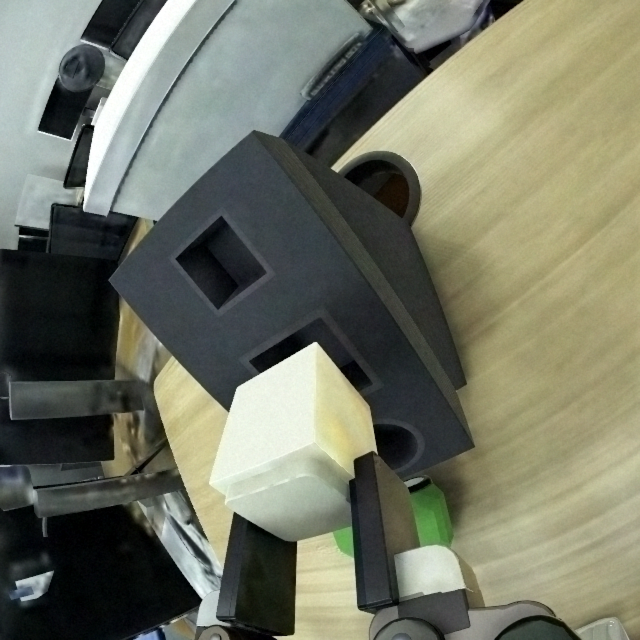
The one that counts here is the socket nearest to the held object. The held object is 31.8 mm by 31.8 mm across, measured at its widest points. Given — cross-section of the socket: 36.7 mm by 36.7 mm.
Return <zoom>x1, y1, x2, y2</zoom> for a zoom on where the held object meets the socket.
<zoom>140, 210, 500, 570</zoom>
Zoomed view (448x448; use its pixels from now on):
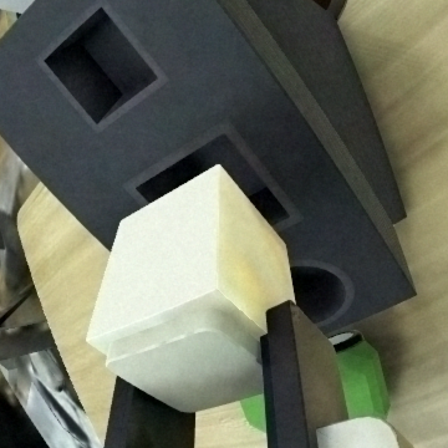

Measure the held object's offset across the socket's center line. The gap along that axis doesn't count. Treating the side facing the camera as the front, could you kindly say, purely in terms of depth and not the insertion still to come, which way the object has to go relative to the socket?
Toward the back

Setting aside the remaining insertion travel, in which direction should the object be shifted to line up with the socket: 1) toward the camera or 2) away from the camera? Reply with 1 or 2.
2

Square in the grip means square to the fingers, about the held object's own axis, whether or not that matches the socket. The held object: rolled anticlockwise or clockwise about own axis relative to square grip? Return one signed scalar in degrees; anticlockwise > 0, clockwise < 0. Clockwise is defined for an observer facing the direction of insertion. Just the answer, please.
0.4

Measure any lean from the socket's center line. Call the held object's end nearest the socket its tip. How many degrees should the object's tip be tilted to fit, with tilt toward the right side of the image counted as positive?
5.8°

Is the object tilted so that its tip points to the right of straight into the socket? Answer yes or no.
no

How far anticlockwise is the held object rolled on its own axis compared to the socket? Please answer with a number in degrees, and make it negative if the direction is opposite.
-2.0

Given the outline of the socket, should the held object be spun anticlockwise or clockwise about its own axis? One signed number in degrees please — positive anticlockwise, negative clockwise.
2.0

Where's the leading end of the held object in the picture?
x=204, y=233

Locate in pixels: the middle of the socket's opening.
x=212, y=203

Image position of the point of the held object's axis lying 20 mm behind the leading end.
x=201, y=291

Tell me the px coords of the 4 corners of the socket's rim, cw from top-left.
x=135, y=188, x=224, y=132, x=290, y=216, x=203, y=259

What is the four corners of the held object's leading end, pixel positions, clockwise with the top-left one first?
x=120, y=220, x=219, y=162, x=286, y=244, x=192, y=288

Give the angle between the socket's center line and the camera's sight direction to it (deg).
36.9

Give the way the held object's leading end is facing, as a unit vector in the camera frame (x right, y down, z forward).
[0.00, -0.47, 0.88]

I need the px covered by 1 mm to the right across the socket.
3.1

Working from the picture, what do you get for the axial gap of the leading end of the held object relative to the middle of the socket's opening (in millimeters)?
24.7

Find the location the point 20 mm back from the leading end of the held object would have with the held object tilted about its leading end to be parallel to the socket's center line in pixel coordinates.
x=192, y=289

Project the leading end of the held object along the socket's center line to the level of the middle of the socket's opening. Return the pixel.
x=215, y=182
